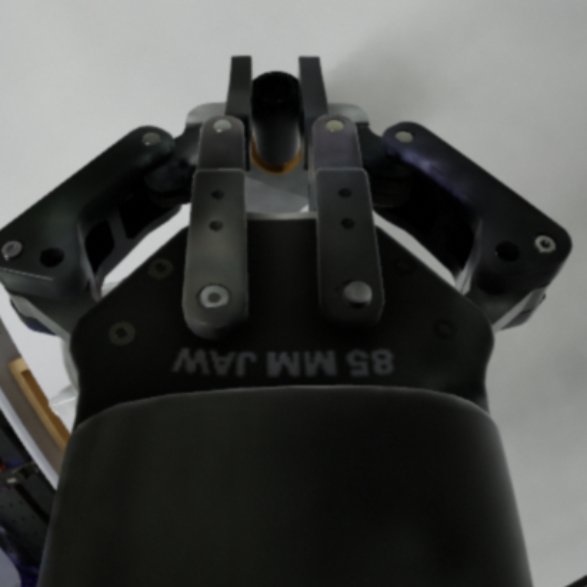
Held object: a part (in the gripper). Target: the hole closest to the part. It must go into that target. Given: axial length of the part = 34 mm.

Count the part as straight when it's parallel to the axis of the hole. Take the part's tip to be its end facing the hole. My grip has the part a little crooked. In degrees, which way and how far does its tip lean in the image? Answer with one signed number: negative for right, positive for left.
-19°

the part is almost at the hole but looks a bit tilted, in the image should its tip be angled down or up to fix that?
its tip should be angled up.

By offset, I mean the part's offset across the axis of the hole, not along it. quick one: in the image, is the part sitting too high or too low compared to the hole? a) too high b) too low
b

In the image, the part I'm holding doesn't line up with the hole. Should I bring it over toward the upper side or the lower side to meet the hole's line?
upper

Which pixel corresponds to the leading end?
[277, 147]

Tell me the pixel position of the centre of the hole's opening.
[274, 147]

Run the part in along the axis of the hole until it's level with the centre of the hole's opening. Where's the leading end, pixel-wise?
[264, 162]
